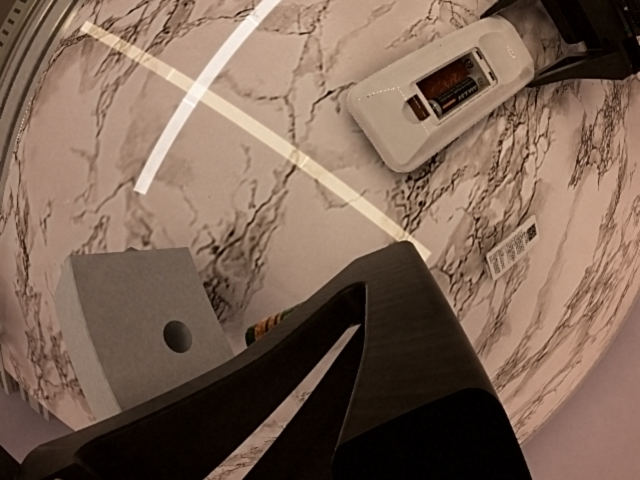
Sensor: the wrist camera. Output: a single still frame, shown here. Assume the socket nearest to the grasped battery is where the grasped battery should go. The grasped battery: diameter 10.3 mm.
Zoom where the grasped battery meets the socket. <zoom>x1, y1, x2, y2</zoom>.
<zoom>120, 270, 270, 420</zoom>
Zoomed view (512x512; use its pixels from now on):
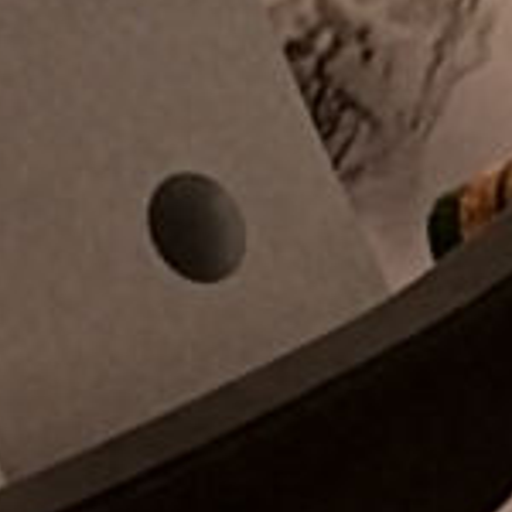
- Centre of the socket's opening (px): x=198, y=227
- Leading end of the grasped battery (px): x=464, y=247
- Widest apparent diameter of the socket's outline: 118 px
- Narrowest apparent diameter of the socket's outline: 92 px
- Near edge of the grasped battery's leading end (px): x=426, y=269
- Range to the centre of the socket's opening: 10.4 cm
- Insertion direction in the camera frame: [-0.80, 0.48, 0.37]
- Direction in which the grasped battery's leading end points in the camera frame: [-0.79, 0.46, 0.40]
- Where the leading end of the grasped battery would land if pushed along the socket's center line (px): x=267, y=321
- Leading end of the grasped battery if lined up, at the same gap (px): x=379, y=129

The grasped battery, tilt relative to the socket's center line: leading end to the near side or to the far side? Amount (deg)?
Far side, 1 deg

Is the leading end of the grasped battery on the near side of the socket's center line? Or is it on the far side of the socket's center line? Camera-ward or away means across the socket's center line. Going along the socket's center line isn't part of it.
Far side

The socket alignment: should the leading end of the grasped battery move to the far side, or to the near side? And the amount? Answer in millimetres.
Near side, 2.9 mm
